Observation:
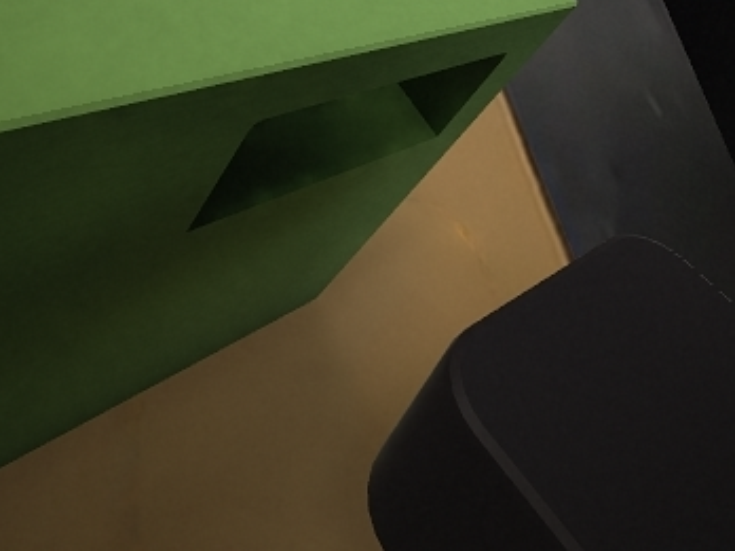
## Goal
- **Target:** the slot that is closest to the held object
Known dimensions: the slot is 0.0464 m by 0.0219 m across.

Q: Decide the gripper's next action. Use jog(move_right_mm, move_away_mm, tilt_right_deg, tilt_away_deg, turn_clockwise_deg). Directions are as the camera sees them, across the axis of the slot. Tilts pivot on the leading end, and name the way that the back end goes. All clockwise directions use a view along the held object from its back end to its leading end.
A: jog(-0.5, 1.6, -8, 11, -2)
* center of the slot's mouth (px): (367, 131)
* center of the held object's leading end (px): (507, 325)
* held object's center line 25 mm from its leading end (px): (686, 519)
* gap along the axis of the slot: 30.0 mm
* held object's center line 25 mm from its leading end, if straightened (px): (655, 536)
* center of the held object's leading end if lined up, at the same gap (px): (504, 328)
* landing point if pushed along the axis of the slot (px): (367, 126)
